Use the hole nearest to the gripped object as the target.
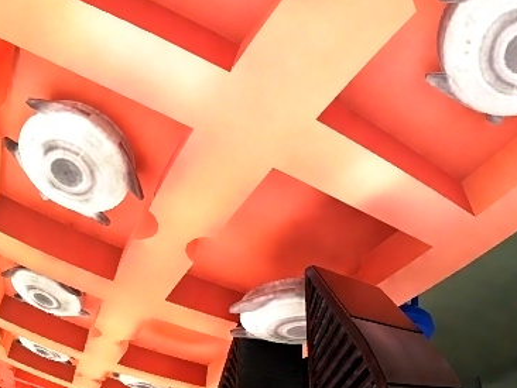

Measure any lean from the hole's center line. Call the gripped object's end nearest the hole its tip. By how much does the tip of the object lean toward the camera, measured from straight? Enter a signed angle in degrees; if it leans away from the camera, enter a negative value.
6.1°
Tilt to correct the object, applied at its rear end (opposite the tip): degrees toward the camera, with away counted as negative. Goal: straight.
6.1°
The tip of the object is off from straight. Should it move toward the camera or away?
away
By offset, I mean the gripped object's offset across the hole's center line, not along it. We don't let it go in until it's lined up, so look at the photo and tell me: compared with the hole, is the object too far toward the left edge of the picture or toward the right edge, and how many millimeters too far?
Toward the right edge, 6.6 mm
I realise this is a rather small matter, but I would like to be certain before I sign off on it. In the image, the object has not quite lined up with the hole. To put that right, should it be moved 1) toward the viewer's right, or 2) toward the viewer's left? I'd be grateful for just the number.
2
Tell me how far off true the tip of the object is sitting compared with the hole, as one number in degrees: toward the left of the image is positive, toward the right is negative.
1.8°
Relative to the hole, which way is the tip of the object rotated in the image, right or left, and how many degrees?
Left, 1.8 degrees
